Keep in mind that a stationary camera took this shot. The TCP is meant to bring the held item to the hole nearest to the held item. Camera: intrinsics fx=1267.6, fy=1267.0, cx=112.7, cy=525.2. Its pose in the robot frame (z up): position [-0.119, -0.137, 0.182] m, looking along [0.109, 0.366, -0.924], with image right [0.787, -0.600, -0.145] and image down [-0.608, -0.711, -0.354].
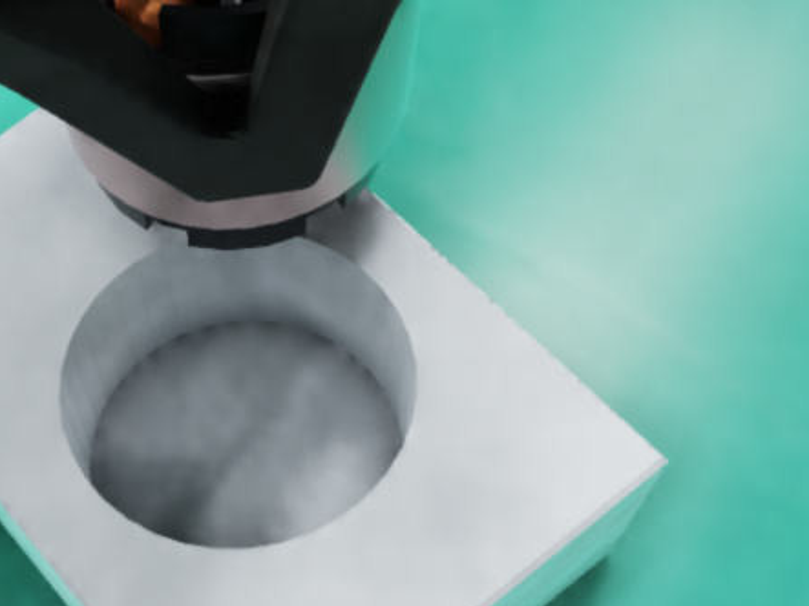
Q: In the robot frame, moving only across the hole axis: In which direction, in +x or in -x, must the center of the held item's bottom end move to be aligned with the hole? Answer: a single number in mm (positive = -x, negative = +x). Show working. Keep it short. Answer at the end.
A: Move right ≈ -3.6 mm, along [0.83, -0.56, 0.00]
Move away from the camera ≈ -34.1 mm, along [0.56, 0.83, 0.00]
x: -3.6 × 0.83 + -34.1 × 0.56 = -22.1 mm
Answer: 22.1
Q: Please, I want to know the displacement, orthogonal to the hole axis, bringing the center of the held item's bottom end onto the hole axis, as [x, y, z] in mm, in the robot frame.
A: [-22.2, -26.1, 0.0]
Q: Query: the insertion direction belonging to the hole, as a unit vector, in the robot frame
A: [0.00, 0.00, -1.00]
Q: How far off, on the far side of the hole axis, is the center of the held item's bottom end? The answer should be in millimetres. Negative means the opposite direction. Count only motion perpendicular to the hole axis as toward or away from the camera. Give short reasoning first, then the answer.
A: Leading end at [235, 118], hole at [234, 381]
Gap along the axis ≈ 9.3 mm
Pushed straight in, it lands at [239, 161]
Its miss has a component of 217.0 px away from the camera
Scale that way ≈ 6.36 px/mm
Offset = 217.0 / 6.36 = 34.1 mm
Answer: 34.1
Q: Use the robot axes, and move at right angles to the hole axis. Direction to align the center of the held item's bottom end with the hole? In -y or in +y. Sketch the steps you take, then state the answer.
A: Move right ≈ -3.6 mm, along [0.83, -0.56, 0.00]
Move away from the camera ≈ -34.1 mm, along [0.56, 0.83, 0.00]
y: -3.6 × -0.56 + -34.1 × 0.83 = -26.3 mm
Answer: -y
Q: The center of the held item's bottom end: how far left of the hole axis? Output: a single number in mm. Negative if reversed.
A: -3.6
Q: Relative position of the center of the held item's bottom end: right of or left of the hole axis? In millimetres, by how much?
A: right, 3.6 mm
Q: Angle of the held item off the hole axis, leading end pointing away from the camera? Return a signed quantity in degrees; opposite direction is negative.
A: 0
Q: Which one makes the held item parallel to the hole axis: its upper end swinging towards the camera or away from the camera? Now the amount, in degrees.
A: 0 degrees
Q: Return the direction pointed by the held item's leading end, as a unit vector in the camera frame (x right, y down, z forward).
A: [0.13, 0.35, 0.93]
